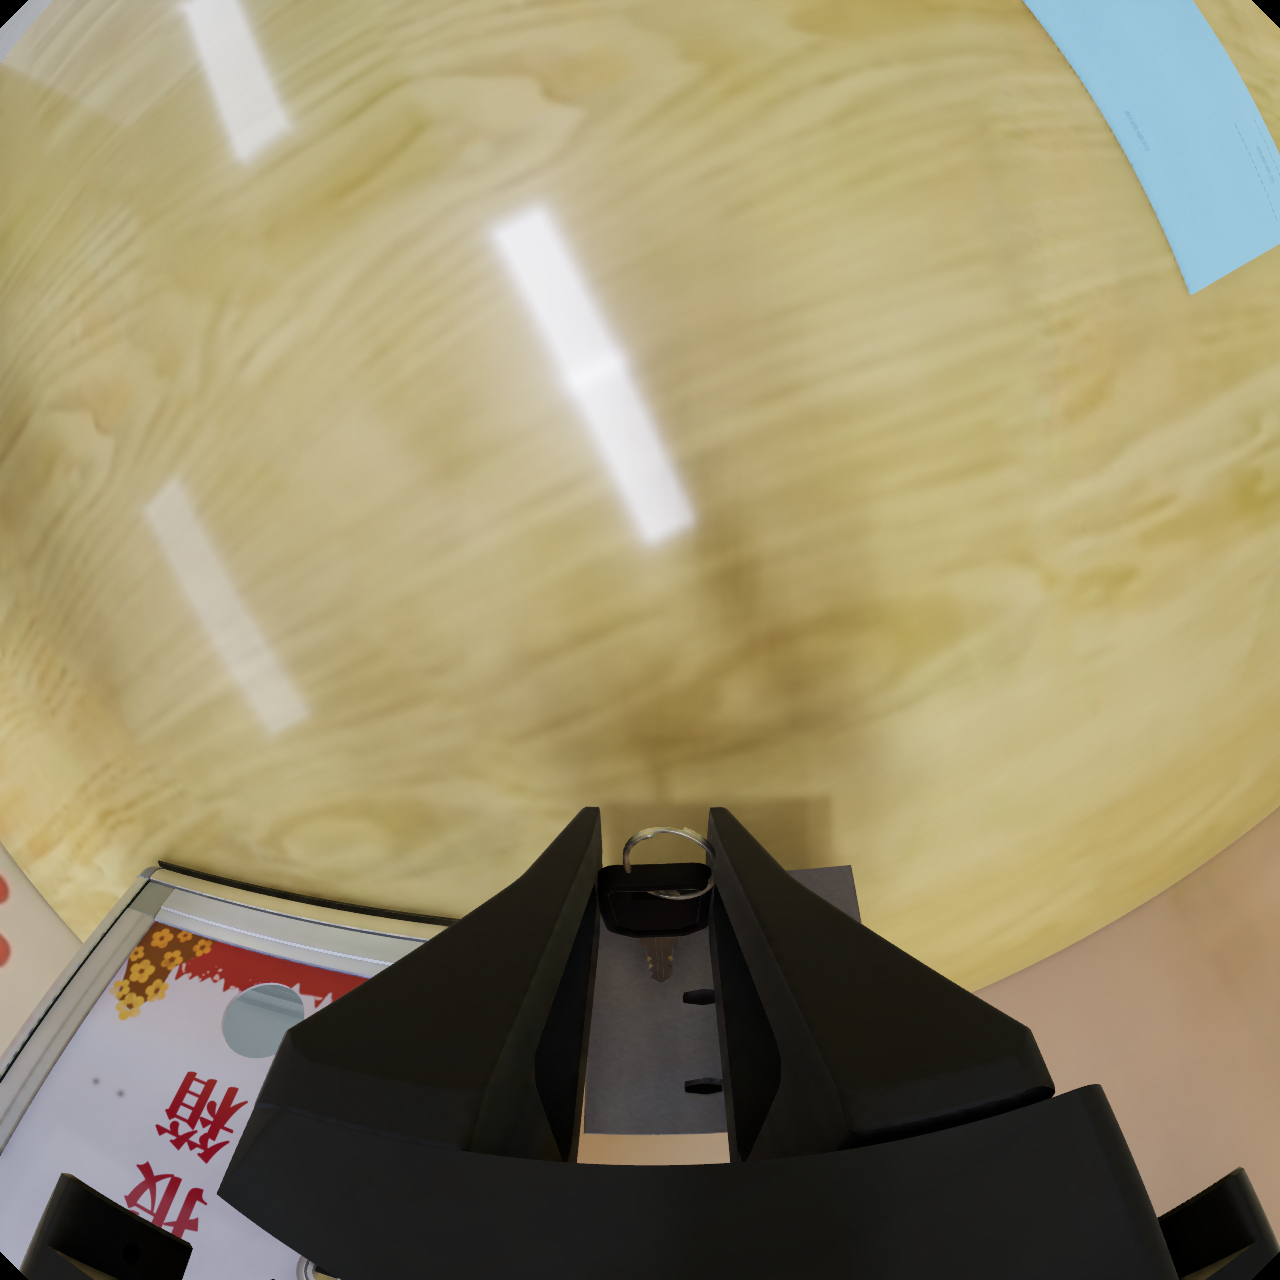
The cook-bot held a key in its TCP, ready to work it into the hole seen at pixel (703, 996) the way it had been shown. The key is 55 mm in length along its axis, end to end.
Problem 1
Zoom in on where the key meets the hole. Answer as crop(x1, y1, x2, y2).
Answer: crop(580, 860, 770, 1050)
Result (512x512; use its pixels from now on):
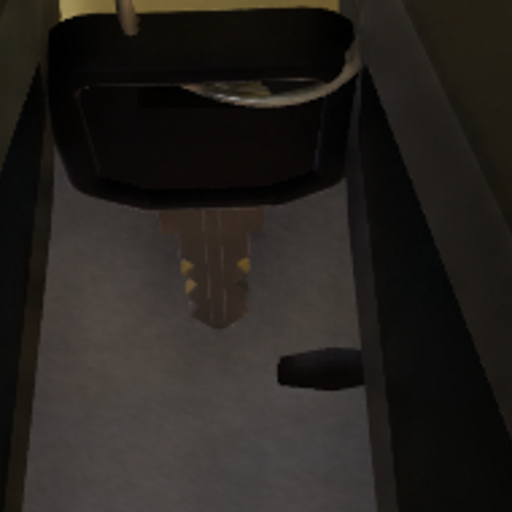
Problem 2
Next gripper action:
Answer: Swing the key's rear end 12 deg down in the image, pivoting on its leading end. Move the key 9.9 mm right and 3.0 mm down in the image. Then push it straight in.
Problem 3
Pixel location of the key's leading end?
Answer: (219, 323)
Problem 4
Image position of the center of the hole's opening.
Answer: (333, 369)
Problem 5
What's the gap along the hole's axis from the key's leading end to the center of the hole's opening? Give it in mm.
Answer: Hard to tell when looking along the axis: about 0 to 15 mm. A side view would settle it.
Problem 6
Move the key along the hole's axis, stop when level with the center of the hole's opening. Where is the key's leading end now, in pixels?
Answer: (221, 341)
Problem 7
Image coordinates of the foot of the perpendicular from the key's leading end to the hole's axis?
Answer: (337, 352)
